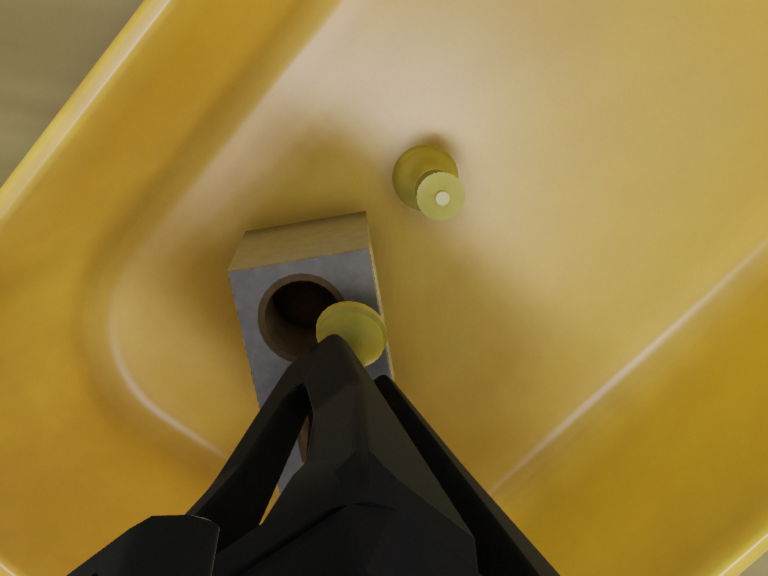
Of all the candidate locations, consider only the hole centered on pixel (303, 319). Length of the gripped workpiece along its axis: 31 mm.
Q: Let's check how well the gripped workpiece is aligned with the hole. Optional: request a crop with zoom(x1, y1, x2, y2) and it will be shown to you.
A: zoom(220, 190, 510, 480)
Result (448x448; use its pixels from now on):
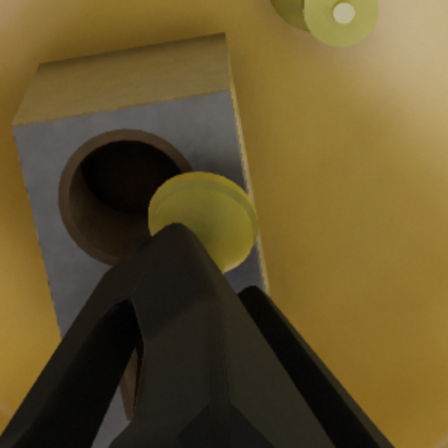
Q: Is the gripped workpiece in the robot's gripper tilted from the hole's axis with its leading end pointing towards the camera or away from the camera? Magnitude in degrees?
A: towards, 20°
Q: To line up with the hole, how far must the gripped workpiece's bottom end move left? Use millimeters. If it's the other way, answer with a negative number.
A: 11.0
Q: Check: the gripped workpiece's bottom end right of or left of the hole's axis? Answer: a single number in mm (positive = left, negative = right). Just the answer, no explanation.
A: -11.0
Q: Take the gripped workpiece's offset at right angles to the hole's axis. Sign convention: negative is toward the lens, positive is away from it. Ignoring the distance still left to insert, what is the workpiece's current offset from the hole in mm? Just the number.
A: -1.1
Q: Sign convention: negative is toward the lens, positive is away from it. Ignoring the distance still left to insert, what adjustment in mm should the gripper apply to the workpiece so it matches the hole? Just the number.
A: 1.1
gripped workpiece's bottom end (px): (203, 216)
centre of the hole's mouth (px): (129, 200)
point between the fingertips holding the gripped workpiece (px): (186, 282)
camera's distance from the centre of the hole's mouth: 19.2 cm
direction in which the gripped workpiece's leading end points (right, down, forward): [0.06, -0.61, 0.79]
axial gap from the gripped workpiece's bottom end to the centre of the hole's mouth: 7.6 mm
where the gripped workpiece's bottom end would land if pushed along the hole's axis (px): (203, 197)
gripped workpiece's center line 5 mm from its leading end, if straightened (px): (204, 229)
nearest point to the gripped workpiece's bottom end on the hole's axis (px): (126, 218)
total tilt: 20°
